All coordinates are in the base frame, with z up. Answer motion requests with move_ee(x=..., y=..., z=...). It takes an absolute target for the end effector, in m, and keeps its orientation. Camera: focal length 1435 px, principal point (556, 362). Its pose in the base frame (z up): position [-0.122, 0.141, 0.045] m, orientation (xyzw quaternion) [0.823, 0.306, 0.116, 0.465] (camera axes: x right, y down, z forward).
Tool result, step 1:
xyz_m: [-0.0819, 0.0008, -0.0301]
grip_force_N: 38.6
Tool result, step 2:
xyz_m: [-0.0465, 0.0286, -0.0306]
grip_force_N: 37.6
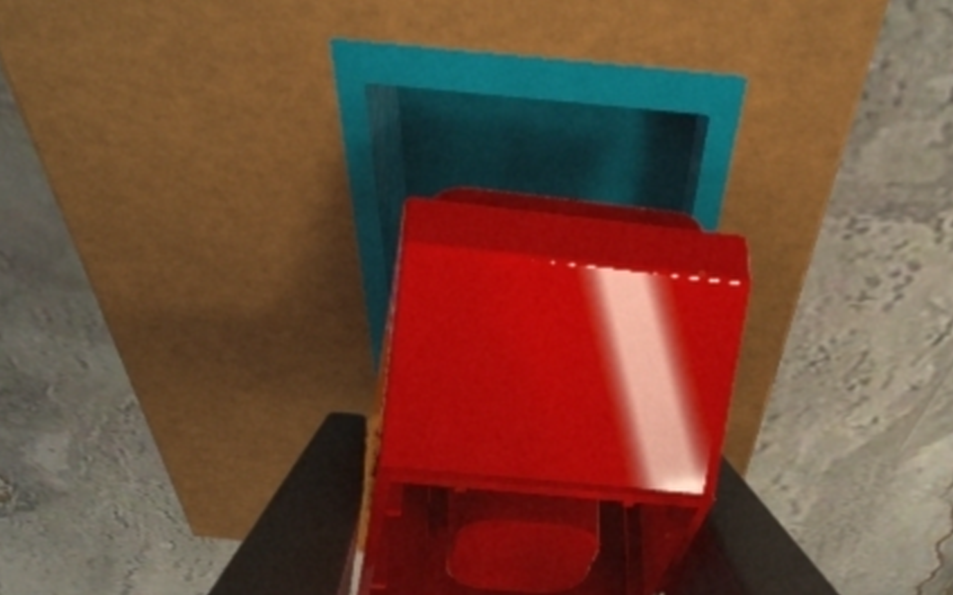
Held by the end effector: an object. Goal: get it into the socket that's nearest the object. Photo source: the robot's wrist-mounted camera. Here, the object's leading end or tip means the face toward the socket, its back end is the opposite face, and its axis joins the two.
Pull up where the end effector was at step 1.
[-0.0819, 0.0008, -0.0301]
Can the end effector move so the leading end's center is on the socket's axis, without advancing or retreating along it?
move_ee(x=-0.0468, y=0.0288, z=-0.0306)
